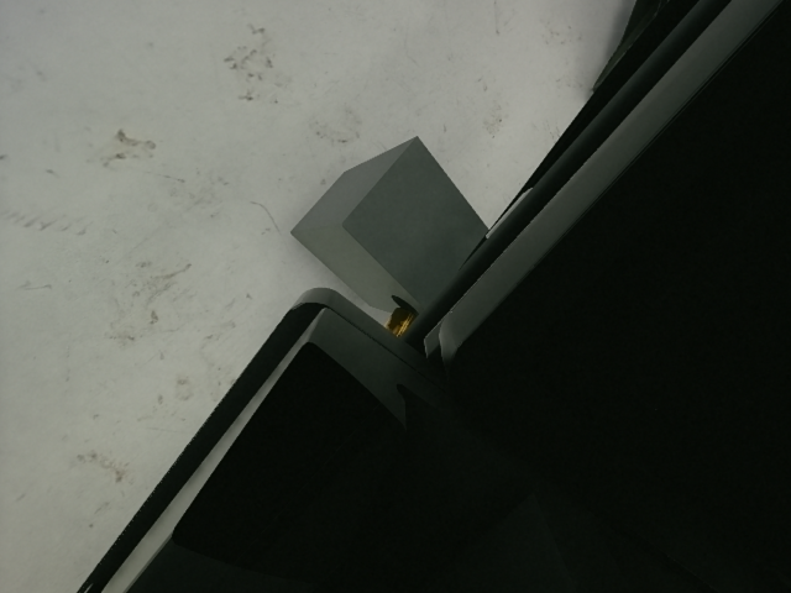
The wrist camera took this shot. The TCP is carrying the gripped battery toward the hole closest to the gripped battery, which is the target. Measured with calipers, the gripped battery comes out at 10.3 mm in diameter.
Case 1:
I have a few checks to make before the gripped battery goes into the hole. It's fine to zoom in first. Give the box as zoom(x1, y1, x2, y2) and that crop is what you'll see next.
zoom(360, 230, 490, 360)
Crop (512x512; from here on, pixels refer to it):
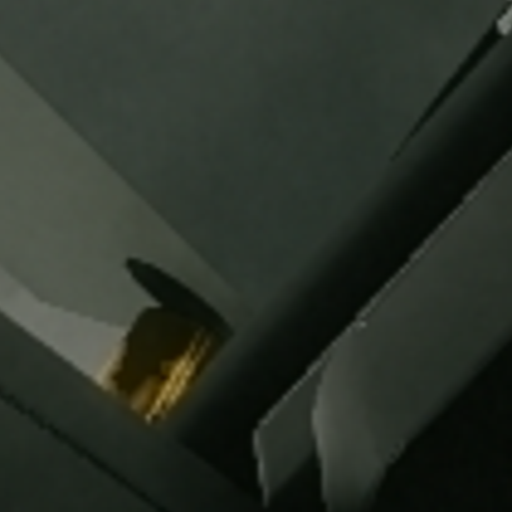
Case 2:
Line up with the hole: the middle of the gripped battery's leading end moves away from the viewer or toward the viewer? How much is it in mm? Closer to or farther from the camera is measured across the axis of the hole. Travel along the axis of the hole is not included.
Away, 1.9 mm
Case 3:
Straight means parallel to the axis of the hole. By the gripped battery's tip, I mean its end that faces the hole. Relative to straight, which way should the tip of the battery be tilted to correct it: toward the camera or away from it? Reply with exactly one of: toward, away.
toward
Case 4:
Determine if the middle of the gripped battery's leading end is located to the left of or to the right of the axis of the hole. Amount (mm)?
Right, 2.6 mm
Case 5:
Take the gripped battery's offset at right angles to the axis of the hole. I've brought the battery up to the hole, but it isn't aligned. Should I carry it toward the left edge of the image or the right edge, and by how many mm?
The left edge, 2.6 mm
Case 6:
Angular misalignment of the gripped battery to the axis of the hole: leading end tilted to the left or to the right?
Left
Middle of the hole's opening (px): (180, 302)
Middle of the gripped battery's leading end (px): (188, 338)
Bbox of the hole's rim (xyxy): [124, 257, 238, 345]
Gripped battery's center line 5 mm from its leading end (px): (163, 381)
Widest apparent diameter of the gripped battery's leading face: 112 px
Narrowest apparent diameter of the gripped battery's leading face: 49 px
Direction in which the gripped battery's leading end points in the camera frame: [0.47, -0.75, 0.46]
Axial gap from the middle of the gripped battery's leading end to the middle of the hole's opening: 2.7 mm
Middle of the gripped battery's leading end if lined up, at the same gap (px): (163, 325)
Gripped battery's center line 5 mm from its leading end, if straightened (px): (156, 382)
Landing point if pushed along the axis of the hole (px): (206, 315)
